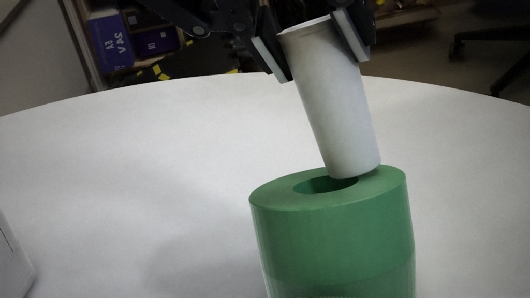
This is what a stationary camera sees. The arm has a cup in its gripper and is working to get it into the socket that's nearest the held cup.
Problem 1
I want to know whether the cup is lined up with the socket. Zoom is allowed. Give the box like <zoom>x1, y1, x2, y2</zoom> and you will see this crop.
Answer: <zoom>210, 0, 500, 290</zoom>
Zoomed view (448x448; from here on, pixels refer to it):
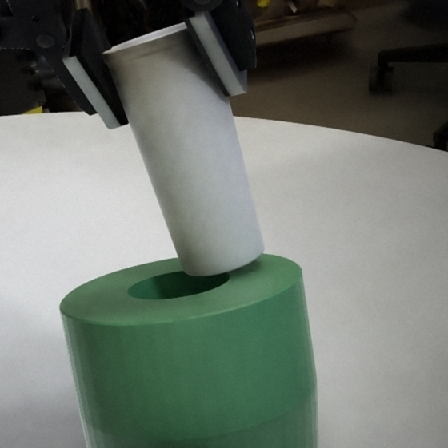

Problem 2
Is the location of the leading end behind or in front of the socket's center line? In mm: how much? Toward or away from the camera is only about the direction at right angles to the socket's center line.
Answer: 11.6 mm behind

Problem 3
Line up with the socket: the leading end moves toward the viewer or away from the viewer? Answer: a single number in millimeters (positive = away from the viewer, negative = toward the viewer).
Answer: -11.6

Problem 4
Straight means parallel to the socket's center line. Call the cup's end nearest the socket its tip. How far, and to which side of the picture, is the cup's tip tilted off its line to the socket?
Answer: 8° to the right

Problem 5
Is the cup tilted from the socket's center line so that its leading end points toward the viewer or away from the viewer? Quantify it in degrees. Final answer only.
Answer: 5 degrees away

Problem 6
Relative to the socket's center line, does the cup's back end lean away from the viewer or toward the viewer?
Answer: Toward

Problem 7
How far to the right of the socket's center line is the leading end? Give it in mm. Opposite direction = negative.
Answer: 16.2

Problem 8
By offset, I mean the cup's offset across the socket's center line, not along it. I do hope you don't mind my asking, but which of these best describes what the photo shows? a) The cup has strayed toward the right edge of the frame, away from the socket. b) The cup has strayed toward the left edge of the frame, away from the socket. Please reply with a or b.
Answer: a

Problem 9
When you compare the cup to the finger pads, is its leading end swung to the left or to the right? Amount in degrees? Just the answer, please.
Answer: 1 degree right
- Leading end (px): (223, 258)
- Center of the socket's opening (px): (178, 283)
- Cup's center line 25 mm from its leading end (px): (202, 190)
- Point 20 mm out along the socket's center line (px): (168, 224)
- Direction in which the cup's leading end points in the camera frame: [0.32, 0.92, 0.25]
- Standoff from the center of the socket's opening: 3.2 mm
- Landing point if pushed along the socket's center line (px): (225, 268)
